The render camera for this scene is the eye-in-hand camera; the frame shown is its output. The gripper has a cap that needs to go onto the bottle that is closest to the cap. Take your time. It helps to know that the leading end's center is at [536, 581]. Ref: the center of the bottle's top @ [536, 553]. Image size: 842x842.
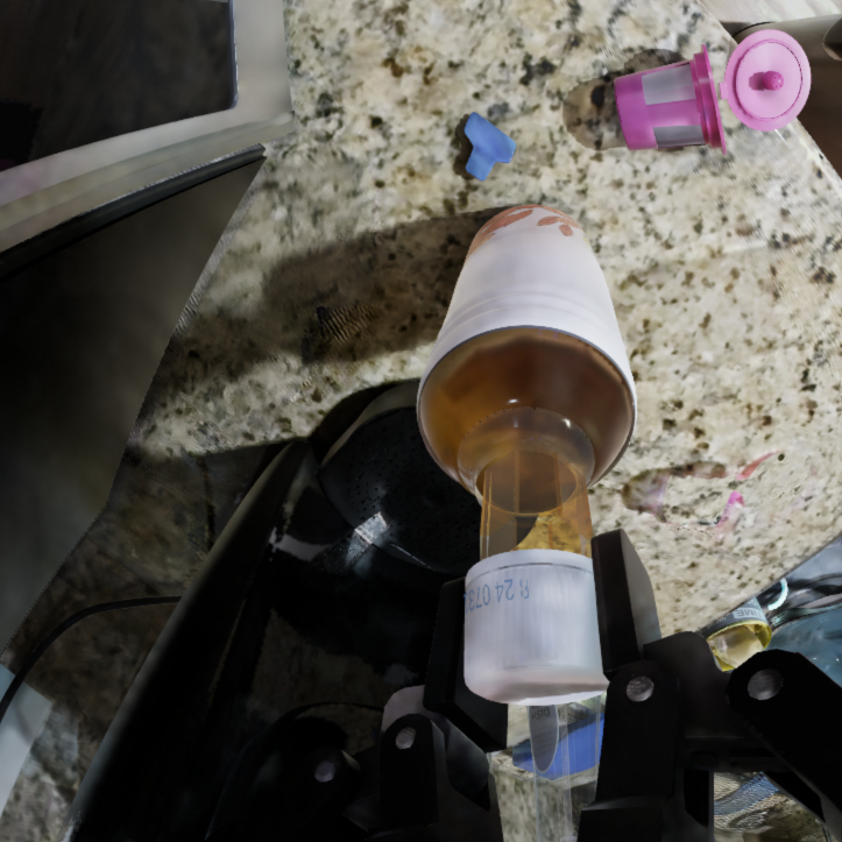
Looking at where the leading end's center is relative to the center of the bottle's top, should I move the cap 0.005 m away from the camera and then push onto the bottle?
Not yet. That move goes the wrong way. Tilt the cap's back end 15° toward the camera, pivoting on its leading end. Shift the cap 0.005 m toward the camera. Then push it straight on.
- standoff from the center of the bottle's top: 0.004 m
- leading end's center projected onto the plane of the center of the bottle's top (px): [536, 568]
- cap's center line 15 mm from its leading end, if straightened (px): [537, 636]
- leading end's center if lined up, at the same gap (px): [536, 566]
